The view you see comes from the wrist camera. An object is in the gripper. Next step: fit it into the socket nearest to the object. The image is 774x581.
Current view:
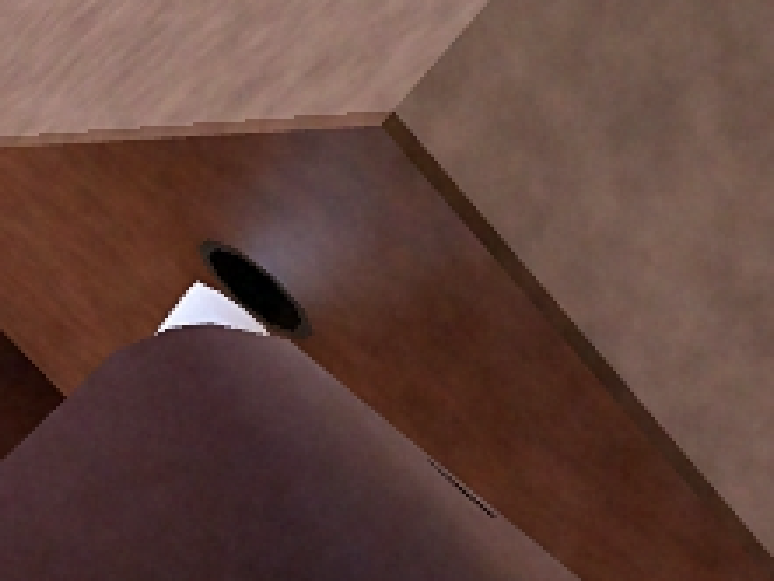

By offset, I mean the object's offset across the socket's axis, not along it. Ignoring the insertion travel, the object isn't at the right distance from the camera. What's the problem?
It's too far from the camera.
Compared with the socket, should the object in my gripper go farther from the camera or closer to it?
It should go closer to the camera.
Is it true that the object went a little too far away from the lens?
Yes
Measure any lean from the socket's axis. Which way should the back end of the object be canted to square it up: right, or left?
It should be canted left.
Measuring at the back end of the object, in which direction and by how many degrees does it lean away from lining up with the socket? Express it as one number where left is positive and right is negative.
-4°
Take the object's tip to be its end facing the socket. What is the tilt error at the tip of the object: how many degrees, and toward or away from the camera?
5° toward the camera
